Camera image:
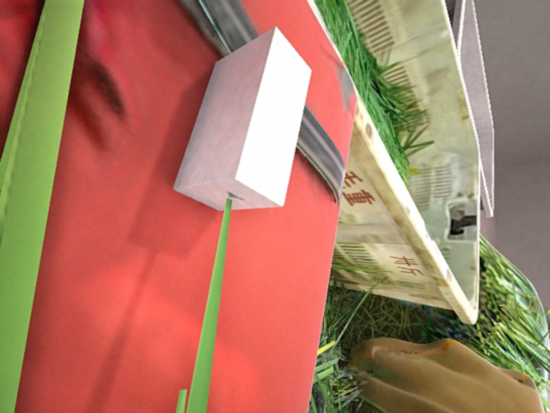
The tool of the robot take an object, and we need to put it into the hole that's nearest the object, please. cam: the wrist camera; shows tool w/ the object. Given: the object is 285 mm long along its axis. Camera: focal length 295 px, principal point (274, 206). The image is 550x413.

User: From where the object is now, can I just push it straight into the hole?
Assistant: Not yet. Swing the object's tail end 5° left and 6° farther from the camera, pivoting on its leading end. Shift the object 4 mm farther from the camera. Then push it straight in.
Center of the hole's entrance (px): (232, 196)
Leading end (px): (229, 199)
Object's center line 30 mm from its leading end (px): (208, 324)
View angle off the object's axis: 67°
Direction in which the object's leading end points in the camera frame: [0.09, -0.92, 0.38]
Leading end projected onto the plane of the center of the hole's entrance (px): (231, 191)
